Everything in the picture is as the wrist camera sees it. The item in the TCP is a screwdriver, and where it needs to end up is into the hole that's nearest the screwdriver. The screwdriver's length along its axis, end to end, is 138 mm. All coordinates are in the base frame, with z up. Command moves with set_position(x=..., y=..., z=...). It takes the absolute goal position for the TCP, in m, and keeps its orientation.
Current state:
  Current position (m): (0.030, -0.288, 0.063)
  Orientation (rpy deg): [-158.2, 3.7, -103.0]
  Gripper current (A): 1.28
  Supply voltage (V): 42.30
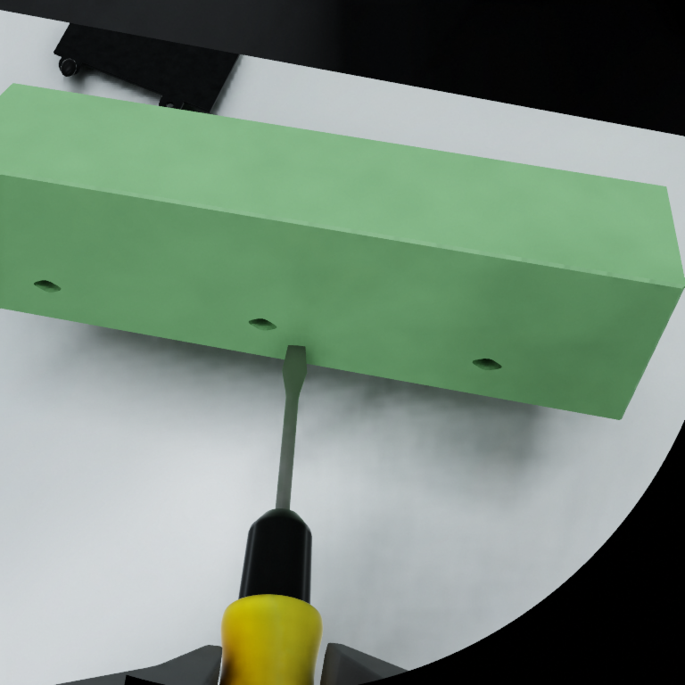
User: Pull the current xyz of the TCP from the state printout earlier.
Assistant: (0.030, -0.288, 0.063)
